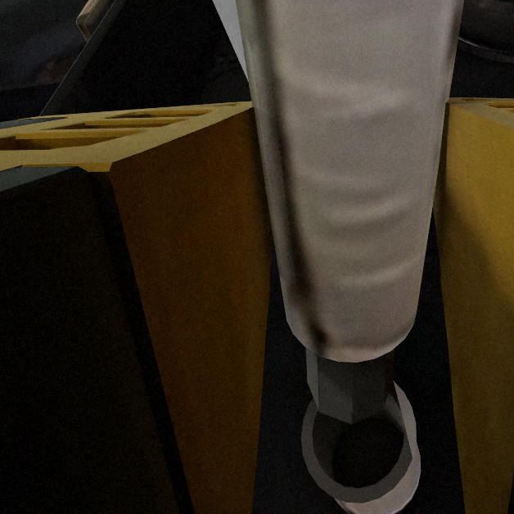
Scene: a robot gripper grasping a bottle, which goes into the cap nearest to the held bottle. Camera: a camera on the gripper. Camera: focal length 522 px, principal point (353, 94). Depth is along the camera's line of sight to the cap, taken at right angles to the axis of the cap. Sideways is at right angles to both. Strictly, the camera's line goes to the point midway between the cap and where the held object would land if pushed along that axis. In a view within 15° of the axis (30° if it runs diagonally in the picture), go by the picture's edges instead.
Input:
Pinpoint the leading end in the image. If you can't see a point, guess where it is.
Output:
(350, 381)

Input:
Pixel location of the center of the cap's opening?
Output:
(358, 431)

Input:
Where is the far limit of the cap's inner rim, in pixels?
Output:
(339, 386)

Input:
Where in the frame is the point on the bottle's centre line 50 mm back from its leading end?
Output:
(350, 184)

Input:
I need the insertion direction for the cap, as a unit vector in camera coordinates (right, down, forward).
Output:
[0.15, 0.74, 0.65]

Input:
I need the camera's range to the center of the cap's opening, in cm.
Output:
12.6 cm

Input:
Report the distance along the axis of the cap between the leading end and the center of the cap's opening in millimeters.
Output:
6.5 mm

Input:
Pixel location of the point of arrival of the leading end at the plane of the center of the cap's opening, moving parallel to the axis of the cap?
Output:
(354, 392)

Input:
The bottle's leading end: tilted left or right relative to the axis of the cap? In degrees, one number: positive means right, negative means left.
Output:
-13

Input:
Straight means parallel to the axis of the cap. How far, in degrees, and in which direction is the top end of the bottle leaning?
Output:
13° to the right

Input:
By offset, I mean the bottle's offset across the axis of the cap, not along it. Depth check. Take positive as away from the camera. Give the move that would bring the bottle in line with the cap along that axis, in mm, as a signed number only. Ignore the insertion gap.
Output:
-6.8

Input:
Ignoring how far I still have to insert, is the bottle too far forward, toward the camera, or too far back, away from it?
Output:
It's too far back.

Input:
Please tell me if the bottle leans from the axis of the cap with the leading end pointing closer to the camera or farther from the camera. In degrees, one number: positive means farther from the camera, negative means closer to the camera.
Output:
-9
